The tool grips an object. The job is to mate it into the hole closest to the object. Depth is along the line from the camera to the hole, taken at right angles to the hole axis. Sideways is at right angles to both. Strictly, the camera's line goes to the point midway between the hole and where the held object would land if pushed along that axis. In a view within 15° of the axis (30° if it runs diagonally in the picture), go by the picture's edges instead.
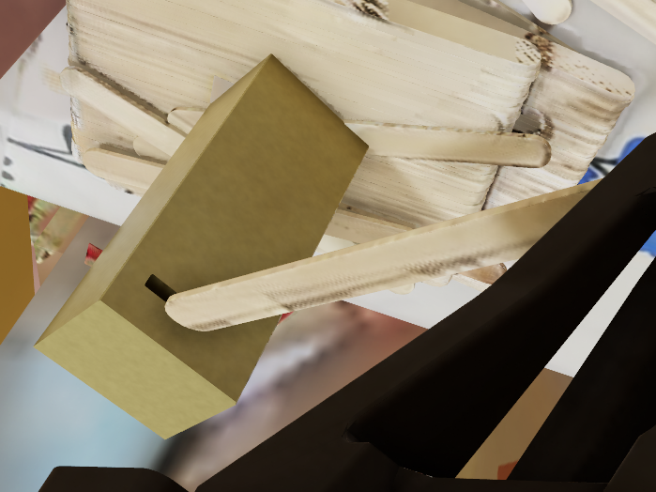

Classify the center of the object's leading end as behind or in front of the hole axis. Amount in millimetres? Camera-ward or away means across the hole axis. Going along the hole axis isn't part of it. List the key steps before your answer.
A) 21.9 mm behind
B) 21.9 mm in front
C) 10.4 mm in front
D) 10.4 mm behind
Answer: Leading end at (175, 316), hole at (171, 297)
Gap along the axis ≈ 11.5 mm
Pushed straight in, it lands at (145, 335)
Its miss has a component of 42.8 px toward the viewer
Scale that way ≈ 4.13 px/mm
Offset = 42.8 / 4.13 = 10.4 mm
So: C
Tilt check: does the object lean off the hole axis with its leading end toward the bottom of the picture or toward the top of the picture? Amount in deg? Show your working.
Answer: Leading end at (175, 316)
50 mm back along its center line: (365, 269)
If it were straight, that would be at (334, 218)
The difference has a component of 60.3 px toward the bottom of the picture
At about 6.02 px/mm, that's 60.3 / 6.02 = 10.0 mm
Its back end leans asin(10.0 / 50) = 12° that way, so its leading end points toward the top of the picture
So: up, 12 degrees
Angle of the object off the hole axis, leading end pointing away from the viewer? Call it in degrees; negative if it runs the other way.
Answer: -1
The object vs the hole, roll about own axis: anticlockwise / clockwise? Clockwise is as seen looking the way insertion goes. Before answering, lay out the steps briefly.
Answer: Across its leading end, its midline runs from (161, 306) to (189, 327)
Matched to the hole, that would run from (162, 304) to (188, 329)
So it's rolled about 8° anticlockwise
So: anticlockwise
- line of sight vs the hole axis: 37 degrees
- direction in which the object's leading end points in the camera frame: [-0.81, 0.20, 0.55]
